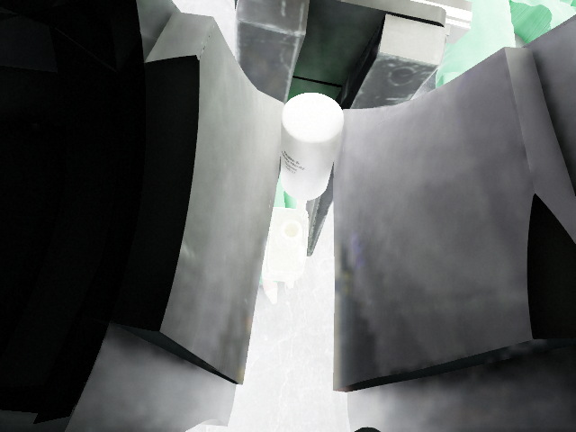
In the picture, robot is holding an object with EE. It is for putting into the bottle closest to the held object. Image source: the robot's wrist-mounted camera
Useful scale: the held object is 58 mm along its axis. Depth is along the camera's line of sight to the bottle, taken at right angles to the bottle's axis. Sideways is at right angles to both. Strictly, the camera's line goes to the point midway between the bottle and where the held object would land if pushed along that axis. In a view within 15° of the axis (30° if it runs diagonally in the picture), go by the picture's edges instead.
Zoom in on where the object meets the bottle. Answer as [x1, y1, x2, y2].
[250, 160, 350, 260]
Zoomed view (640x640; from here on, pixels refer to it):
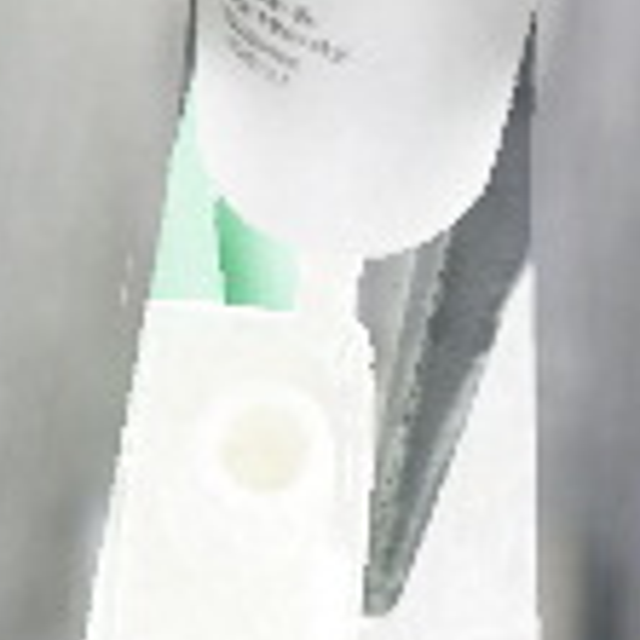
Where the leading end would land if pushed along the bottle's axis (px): (265, 451)
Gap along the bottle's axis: 21 mm
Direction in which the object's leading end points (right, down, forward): [-0.02, 0.40, 0.92]
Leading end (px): (319, 339)
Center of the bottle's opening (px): (264, 447)
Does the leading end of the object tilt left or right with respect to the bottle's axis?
Right
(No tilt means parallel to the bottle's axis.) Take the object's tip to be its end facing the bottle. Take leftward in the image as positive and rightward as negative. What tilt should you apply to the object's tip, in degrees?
7°
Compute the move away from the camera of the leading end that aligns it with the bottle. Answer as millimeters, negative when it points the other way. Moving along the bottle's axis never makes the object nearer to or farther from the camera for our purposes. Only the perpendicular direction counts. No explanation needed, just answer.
0
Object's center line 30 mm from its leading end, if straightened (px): (429, 110)
